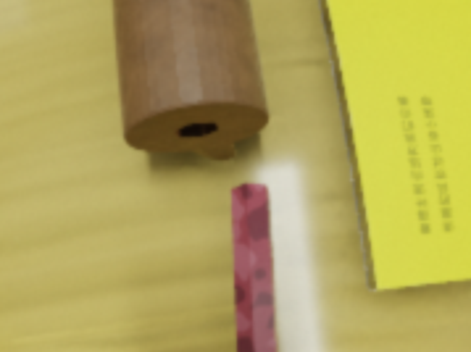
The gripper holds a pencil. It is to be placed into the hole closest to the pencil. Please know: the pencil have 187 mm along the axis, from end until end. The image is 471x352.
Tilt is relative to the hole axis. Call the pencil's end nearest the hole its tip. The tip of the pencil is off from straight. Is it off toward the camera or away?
away

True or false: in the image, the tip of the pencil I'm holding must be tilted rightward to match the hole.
False

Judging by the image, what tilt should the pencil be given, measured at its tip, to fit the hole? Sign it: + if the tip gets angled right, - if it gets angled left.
-6°

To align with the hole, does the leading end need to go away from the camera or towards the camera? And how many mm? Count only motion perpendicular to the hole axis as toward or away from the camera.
17 mm away

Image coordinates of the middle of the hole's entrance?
[197, 130]

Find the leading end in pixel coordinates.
[250, 191]

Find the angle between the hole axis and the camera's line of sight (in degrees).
71

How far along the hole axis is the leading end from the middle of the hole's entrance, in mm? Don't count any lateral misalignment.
18 mm

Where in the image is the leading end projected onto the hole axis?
[208, 212]

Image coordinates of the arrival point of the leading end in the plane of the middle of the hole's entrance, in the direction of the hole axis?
[236, 96]
